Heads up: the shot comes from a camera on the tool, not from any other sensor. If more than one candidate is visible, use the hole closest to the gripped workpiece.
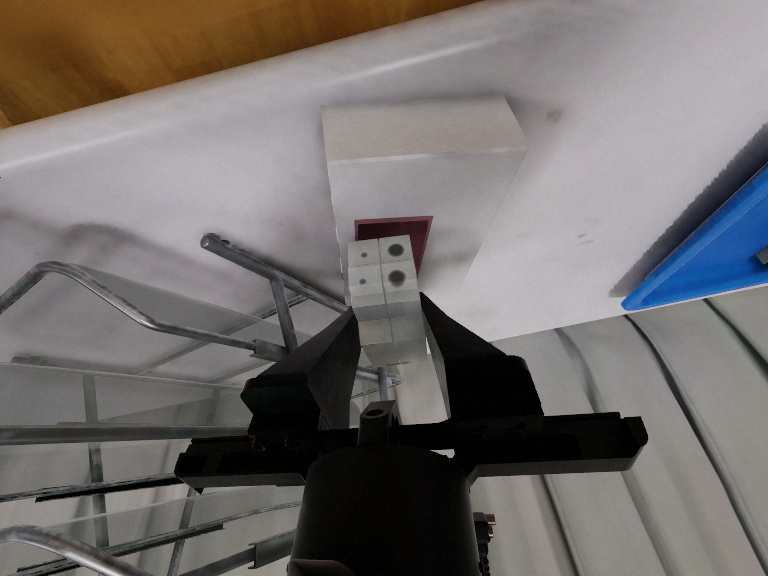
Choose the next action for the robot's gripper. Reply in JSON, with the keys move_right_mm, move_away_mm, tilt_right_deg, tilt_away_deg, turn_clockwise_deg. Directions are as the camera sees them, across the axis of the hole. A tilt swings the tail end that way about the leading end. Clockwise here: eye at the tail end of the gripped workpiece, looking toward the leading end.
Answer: {"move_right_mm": 3.1, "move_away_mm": 0.0, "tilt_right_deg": 3, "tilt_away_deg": 4, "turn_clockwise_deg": 10}
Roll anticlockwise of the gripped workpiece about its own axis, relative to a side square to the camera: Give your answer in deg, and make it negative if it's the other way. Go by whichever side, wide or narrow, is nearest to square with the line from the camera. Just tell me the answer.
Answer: 4
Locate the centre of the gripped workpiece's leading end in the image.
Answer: [386, 272]
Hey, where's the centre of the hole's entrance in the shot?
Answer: [389, 262]
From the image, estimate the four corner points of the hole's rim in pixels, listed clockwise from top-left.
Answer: [357, 224], [429, 217], [412, 289], [360, 296]
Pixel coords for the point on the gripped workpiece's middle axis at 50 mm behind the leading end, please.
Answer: [396, 350]
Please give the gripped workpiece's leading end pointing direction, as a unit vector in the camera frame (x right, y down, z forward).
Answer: [-0.10, -0.85, 0.52]
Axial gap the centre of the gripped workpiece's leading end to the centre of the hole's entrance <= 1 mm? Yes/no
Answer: No
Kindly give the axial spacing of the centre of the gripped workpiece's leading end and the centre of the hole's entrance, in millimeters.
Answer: 6.4 mm
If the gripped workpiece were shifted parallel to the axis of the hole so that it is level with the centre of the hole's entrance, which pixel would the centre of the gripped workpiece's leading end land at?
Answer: [385, 263]
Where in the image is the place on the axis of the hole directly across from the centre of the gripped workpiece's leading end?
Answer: [391, 271]
